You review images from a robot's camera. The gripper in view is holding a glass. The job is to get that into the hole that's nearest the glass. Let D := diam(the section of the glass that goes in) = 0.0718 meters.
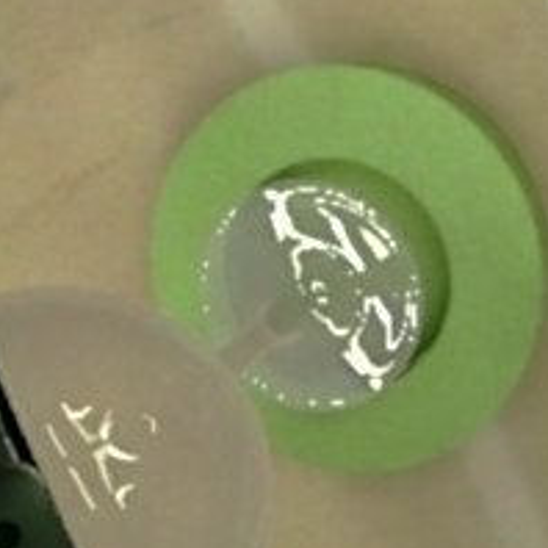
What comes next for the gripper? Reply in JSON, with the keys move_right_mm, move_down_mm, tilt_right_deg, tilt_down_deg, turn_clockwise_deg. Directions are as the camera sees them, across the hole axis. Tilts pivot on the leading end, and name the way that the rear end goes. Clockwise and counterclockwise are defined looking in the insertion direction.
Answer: {"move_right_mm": 5.1, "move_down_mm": -4.7, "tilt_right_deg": -1, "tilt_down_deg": -1, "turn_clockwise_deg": 0}
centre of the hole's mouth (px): [333, 279]
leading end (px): [308, 296]
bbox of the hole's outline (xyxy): [224, 158, 450, 394]
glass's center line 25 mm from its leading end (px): [280, 320]
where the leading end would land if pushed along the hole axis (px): [315, 290]
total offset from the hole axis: 7.0 mm
